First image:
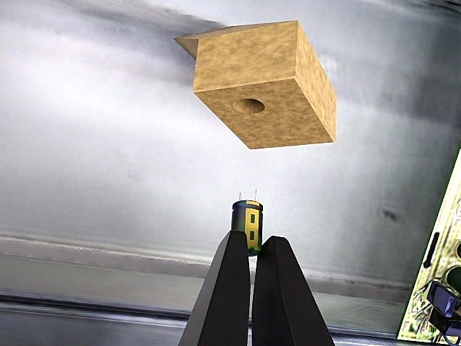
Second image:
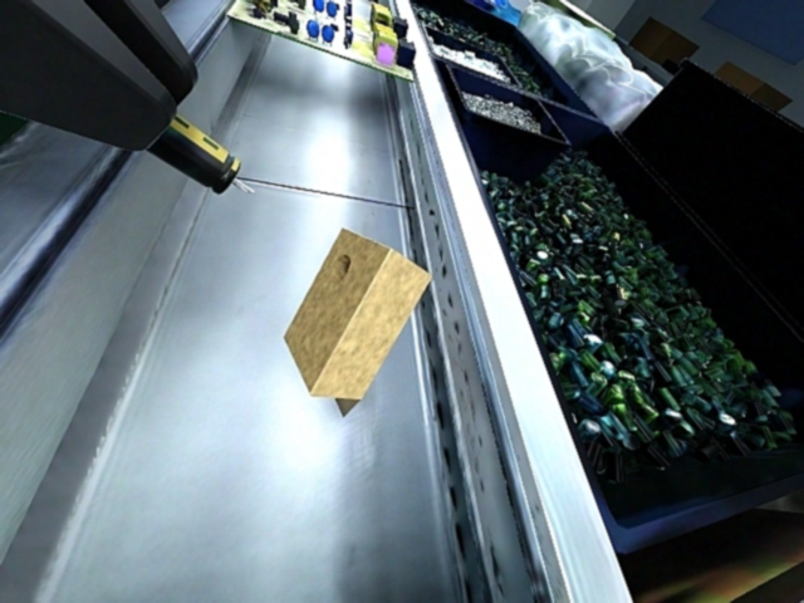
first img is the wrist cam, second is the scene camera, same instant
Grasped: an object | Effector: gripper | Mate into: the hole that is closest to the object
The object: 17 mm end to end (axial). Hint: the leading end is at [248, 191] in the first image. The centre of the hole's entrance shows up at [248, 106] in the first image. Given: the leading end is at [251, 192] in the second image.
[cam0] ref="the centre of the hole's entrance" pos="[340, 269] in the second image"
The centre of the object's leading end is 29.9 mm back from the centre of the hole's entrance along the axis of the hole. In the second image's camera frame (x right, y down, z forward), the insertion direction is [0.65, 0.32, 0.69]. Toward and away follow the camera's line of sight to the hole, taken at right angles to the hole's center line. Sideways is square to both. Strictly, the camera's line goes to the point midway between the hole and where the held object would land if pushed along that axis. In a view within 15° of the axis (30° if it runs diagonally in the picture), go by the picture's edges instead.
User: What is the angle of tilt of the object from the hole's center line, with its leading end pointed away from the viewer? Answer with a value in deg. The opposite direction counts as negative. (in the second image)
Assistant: 4
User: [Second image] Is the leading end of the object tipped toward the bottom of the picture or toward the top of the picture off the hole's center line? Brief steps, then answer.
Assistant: Leading end at [251, 192]
10 mm back along its center line: [197, 156]
If it were straight, that would be at [194, 160]
The difference has a component of 4.3 px toward the top of the picture
At about 5.32 px/mm, that's 4.3 / 5.32 = 0.8 mm
Its tail end leans asin(0.8 / 10) = 5° that way, so its leading end points toward the bottom of the picture
Final answer: down
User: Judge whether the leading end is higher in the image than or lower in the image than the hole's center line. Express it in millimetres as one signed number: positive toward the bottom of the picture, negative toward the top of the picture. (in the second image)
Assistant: -6.7
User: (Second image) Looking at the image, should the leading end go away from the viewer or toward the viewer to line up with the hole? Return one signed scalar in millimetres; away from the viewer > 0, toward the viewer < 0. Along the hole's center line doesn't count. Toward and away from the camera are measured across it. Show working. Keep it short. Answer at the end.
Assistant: The second image: leading end at [251, 192], hole at [340, 269]
The first image: leading end at [248, 191], hole at [248, 106]
Let g be the gap along the axis, d the offset away from the second image's camera, and s the offset downward in the second image
s ≈ -6.7 mm
In the second image it looks 23.8 mm out along the axis: 0.88 g + 0.47 d + 0.02 s = 23.8
In the first image it looks 1.8 mm across the axis (right is positive): -0.89 d + 0.46 s = 1.8
Solving: g = 30.1 mm, d = -5.5 mm
Final answer: 5.5
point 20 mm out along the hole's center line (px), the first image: [243, 167]
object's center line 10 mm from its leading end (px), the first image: [246, 225]
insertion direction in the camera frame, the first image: [0.09, -0.94, 0.33]
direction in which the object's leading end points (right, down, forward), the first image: [0.06, -0.90, 0.43]
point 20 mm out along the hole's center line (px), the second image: [277, 238]
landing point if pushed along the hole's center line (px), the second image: [357, 254]
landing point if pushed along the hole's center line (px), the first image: [256, 93]
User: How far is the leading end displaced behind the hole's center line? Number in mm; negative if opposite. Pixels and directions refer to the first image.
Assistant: -8.4
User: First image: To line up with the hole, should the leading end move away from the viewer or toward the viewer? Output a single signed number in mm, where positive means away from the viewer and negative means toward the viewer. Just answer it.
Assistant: 8.4
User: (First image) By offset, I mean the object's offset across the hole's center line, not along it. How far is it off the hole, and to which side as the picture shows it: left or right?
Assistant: 1.9 mm to the right
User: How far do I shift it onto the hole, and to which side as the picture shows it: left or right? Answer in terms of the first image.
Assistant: 1.9 mm to the left
